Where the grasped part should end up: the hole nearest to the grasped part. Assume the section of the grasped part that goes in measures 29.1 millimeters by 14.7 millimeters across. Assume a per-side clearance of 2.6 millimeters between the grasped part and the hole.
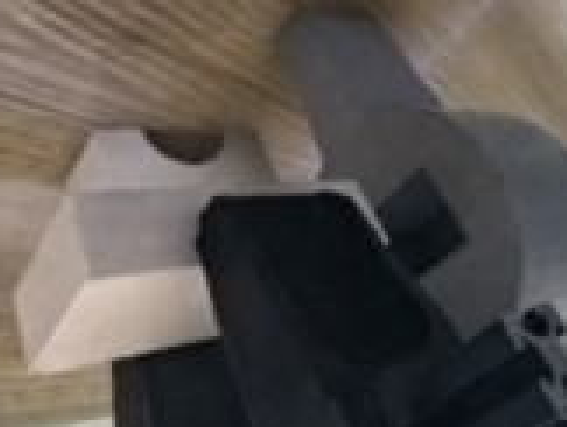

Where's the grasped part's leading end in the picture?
(333, 249)
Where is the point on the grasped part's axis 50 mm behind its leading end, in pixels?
(108, 280)
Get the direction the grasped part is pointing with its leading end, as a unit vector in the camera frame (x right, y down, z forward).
[0.77, 0.06, 0.63]
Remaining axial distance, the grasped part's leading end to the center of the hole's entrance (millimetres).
26 mm
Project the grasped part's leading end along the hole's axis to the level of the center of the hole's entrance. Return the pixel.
(414, 238)
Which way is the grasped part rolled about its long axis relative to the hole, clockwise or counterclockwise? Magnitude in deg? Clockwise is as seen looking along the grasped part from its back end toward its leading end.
Counterclockwise, 3°
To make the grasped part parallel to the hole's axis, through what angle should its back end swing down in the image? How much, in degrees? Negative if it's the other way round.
0
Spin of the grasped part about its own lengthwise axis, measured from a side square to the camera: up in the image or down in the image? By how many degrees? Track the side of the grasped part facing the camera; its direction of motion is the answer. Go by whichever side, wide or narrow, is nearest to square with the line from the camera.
Up, 27°
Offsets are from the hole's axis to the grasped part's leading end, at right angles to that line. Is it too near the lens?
Yes
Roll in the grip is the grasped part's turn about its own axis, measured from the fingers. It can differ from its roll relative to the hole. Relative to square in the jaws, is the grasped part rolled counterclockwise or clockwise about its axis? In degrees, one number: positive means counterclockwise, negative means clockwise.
+1
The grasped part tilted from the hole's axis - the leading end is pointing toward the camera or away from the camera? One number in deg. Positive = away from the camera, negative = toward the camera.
0
